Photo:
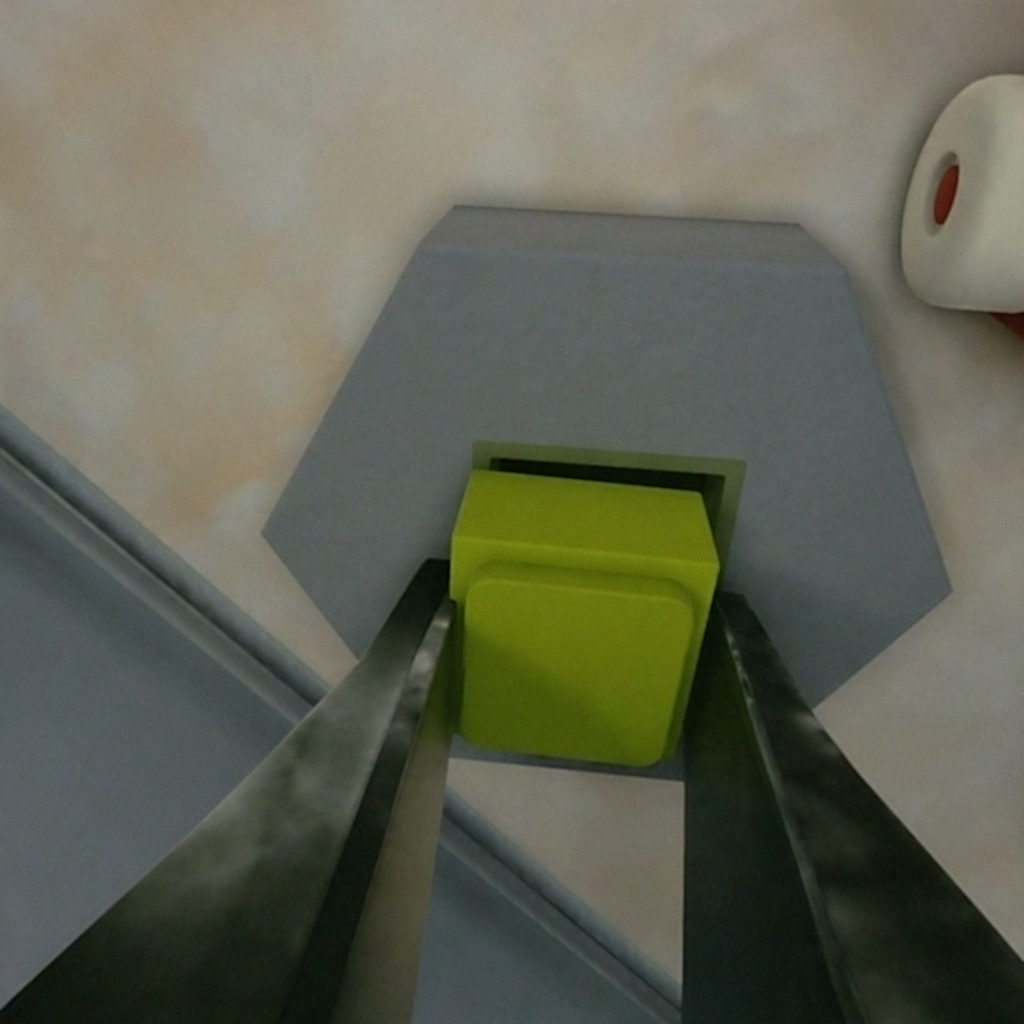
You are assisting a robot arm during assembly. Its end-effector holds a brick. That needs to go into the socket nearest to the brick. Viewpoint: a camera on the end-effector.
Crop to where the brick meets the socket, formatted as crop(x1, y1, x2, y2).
crop(380, 200, 950, 770)
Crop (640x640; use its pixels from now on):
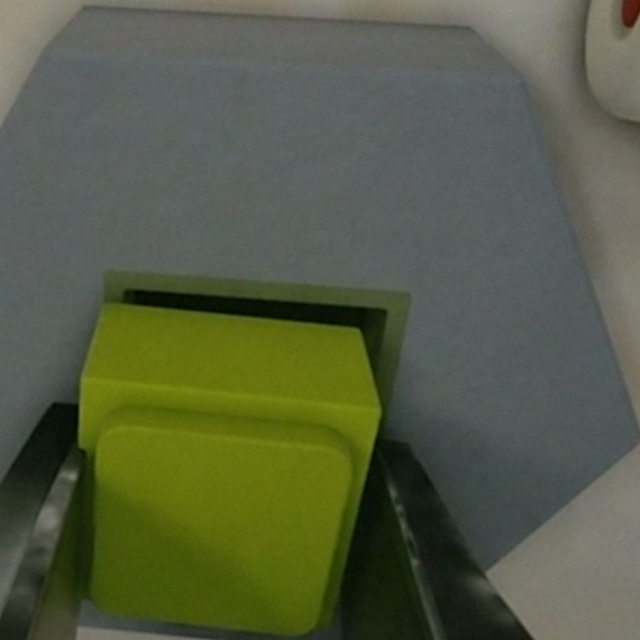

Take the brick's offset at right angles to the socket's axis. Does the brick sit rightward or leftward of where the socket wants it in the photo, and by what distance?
Leftward, 3.2 mm

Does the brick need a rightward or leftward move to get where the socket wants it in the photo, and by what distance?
Rightward, 3.2 mm

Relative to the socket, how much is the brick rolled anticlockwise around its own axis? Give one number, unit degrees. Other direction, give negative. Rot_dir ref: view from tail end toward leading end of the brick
-2

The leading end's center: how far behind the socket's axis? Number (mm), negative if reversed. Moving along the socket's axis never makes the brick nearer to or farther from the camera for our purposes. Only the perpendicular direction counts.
1.6

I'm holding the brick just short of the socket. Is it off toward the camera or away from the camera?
It's off away from the camera.

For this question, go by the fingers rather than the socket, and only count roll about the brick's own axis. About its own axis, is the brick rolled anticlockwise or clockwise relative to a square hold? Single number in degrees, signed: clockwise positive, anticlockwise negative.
1

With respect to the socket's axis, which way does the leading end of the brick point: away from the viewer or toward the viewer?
away

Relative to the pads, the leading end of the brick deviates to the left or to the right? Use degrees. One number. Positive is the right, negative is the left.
1
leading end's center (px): [217, 421]
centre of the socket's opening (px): [243, 408]
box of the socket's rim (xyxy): [118, 288, 389, 515]
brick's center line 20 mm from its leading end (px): [214, 518]
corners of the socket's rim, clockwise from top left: [123, 288], [389, 308], [349, 515], [118, 493]
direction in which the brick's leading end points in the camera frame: [0.09, -0.47, 0.88]

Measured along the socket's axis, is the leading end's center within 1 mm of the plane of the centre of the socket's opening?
yes
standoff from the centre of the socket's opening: 1.0 mm
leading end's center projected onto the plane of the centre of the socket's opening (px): [218, 417]
